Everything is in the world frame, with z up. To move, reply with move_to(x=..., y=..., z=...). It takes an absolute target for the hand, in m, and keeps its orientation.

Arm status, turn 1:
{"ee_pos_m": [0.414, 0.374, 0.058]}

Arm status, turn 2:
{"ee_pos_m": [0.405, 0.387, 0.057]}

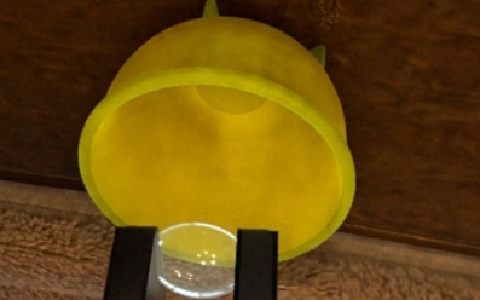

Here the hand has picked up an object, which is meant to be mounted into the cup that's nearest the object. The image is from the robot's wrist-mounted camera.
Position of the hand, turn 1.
[0.414, 0.374, 0.058]
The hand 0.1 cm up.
move_to(x=0.405, y=0.387, z=0.058)
